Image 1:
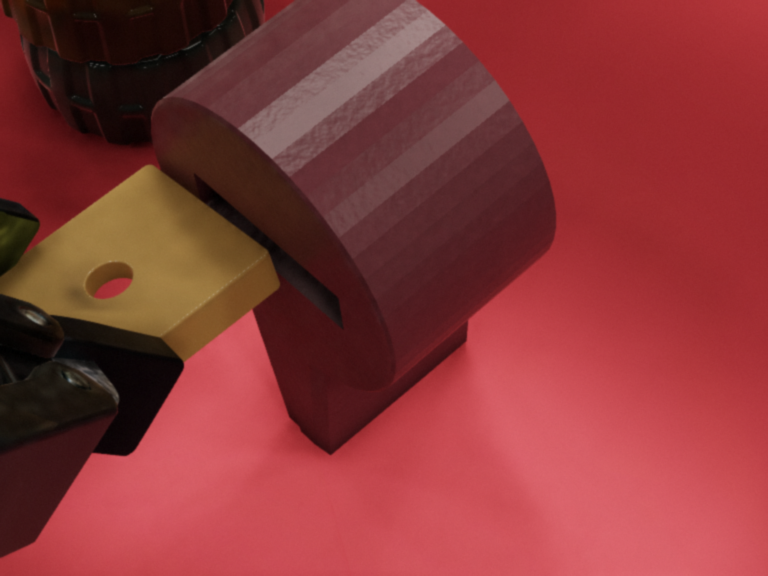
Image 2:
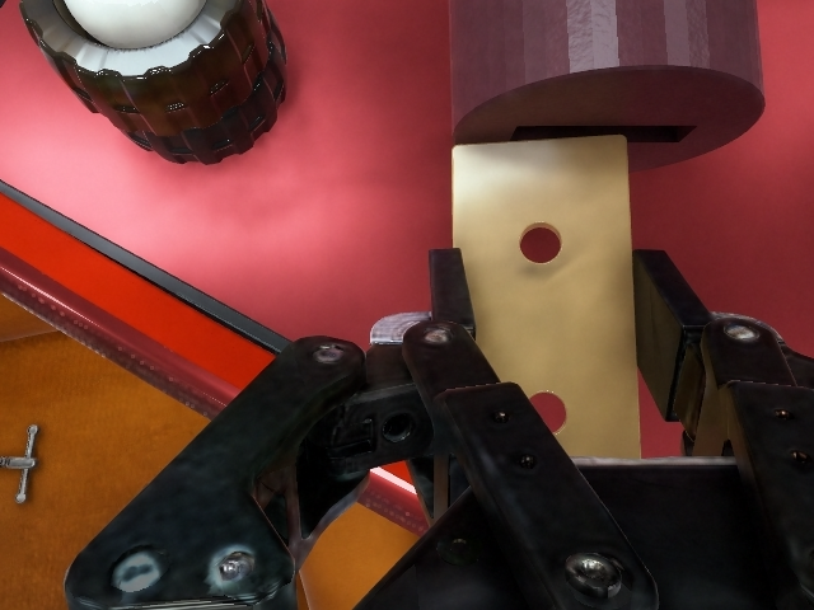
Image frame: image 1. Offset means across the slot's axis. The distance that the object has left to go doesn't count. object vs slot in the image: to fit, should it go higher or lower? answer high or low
low
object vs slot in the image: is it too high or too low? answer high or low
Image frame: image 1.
high
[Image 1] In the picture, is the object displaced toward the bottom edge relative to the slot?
No
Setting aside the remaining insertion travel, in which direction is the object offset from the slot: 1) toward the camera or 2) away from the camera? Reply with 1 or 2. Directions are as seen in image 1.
2
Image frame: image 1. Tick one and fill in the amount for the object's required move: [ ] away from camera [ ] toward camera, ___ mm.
Toward camera, 10.4 mm
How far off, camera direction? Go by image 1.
10.4 mm too far from the camera.
